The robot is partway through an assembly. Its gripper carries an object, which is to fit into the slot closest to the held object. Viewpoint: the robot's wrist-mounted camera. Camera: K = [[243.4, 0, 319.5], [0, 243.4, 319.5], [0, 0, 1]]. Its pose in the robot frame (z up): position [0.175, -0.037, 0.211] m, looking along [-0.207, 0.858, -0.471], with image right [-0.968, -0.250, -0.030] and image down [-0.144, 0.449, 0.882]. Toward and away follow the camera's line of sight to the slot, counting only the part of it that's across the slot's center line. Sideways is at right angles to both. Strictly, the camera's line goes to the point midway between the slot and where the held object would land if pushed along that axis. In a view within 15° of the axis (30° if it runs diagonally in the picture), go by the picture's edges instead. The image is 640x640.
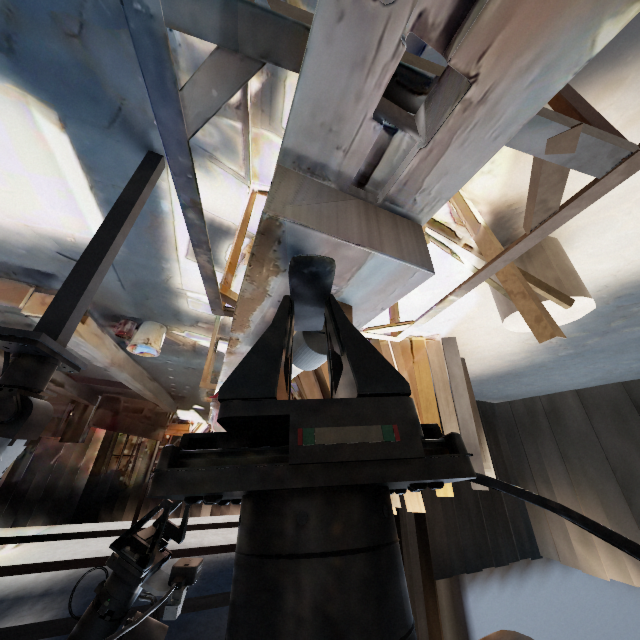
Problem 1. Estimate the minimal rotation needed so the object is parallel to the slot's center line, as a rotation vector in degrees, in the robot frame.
[0, 0, -17]
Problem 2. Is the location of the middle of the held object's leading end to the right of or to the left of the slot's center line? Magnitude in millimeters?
left, 11.0 mm
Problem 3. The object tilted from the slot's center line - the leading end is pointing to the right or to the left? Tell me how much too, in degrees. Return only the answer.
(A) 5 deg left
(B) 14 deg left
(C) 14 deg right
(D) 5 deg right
C
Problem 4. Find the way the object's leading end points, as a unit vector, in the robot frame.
[-0.18, 0.98, -0.01]
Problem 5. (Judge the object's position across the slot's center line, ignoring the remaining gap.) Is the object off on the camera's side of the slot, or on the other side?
the camera's side
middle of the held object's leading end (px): x=308, y=330
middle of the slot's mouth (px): x=324, y=332
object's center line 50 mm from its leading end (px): x=310, y=295
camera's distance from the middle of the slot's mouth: 20.2 cm
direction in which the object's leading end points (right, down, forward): [-0.07, 0.46, 0.89]
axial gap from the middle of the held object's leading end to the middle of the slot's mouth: 3.9 mm
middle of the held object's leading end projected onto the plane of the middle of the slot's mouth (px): x=306, y=332
